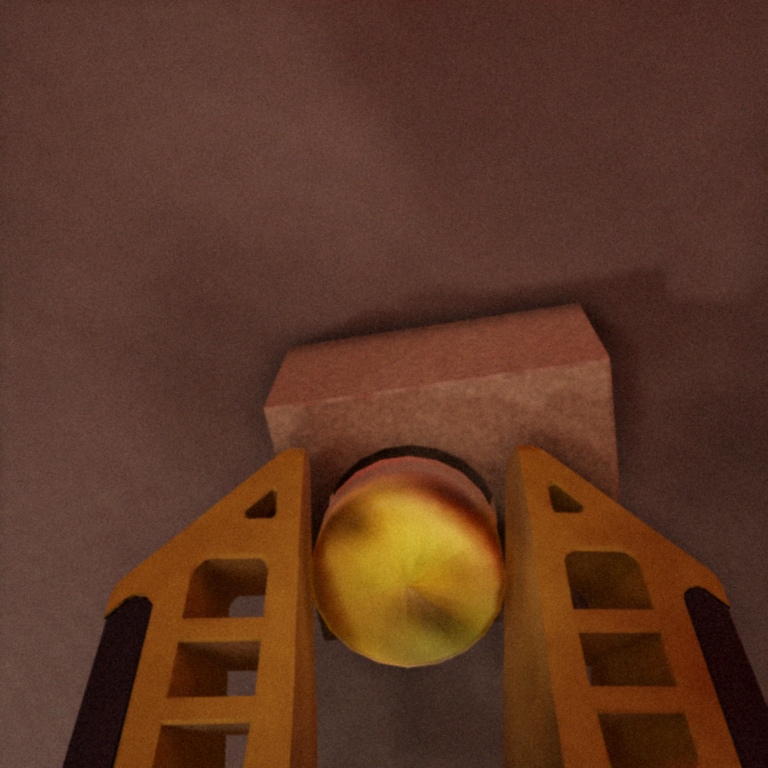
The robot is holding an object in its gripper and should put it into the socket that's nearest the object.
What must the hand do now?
Swing the object's back end 10.1° further from the camera, pivoting on its leading end. Move the object 2.7 mm further from the camera. Then slide it straight in.

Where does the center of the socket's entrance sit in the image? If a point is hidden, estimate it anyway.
(411,520)

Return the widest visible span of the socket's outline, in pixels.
170 px

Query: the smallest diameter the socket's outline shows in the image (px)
143 px

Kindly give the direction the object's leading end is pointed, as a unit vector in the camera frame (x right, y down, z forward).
[0.05, -0.23, 0.97]

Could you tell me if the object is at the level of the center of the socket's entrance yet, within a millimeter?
No

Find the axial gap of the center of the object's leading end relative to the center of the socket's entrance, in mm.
10.4 mm

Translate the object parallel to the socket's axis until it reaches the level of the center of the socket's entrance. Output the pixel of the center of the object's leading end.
(410,507)
